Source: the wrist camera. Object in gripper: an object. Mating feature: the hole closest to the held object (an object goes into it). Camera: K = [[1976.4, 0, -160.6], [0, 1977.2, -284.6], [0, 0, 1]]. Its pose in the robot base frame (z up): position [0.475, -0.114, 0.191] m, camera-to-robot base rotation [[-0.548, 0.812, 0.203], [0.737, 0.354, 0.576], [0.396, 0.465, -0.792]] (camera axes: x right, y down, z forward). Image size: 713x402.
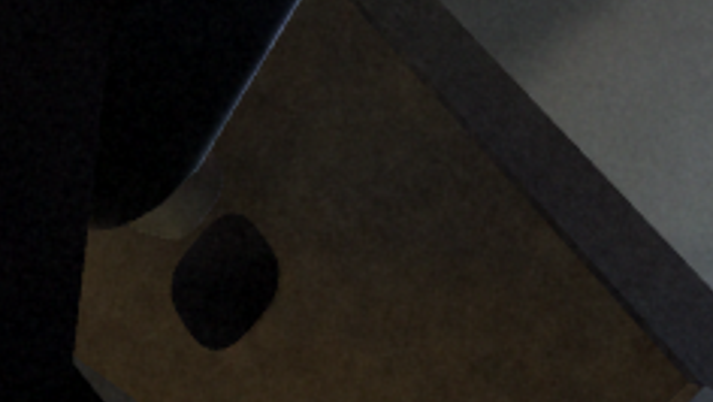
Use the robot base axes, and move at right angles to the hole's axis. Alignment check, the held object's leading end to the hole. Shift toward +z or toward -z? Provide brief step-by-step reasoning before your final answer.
Move toward the bottom of the picture ≈ 8.1 mm, along [0.88, 0.00, 0.47]
Move further from the camera ≈ -2.7 mm, along [0.47, 0.00, -0.88]
z: 8.1 × 0.47 + -2.7 × -0.88 = 6.2 mm
So: +z

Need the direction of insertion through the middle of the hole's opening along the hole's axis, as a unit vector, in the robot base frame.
[0.00, 1.00, 0.00]

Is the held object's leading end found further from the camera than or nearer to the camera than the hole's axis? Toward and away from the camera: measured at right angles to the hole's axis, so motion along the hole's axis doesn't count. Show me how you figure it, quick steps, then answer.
Leading end at (189, 189), hole at (223, 281)
Gap along the axis ≈ 6.0 mm
Pushed straight in, it lands at (224, 201)
Its miss has a component of 19.6 px further from the camera
Scale that way ≈ 7.36 px/mm
Offset = 19.6 / 7.36 = 2.7 mm
So: further

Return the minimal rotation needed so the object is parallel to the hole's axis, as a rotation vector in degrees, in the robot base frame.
[-4, 0, -3]
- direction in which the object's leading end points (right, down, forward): [0.79, 0.34, 0.51]
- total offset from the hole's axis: 8.5 mm
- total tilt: 5 deg
